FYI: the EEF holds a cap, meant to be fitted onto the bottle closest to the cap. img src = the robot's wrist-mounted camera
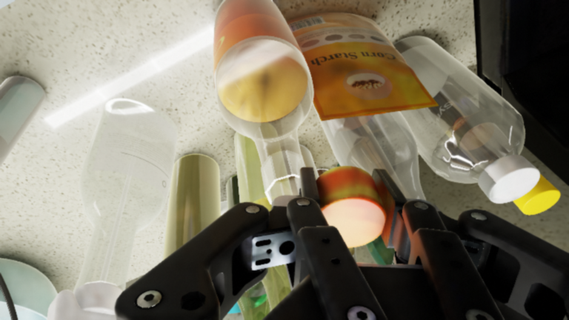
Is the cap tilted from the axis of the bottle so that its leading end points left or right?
Right
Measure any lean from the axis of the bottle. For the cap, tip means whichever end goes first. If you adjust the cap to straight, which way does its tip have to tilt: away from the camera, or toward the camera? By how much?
Toward the camera, 9 degrees
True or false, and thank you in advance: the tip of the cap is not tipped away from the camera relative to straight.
False
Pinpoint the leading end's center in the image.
(343, 190)
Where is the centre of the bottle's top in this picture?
(289, 191)
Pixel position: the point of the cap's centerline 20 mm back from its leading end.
(349, 220)
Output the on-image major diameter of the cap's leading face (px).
64 px
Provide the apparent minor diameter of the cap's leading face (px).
48 px
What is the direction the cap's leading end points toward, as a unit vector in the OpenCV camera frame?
[0.02, -0.58, 0.82]
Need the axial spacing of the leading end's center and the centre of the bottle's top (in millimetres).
12 mm
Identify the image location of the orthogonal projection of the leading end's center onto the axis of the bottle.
(293, 209)
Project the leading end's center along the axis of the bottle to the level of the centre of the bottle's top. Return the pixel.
(336, 173)
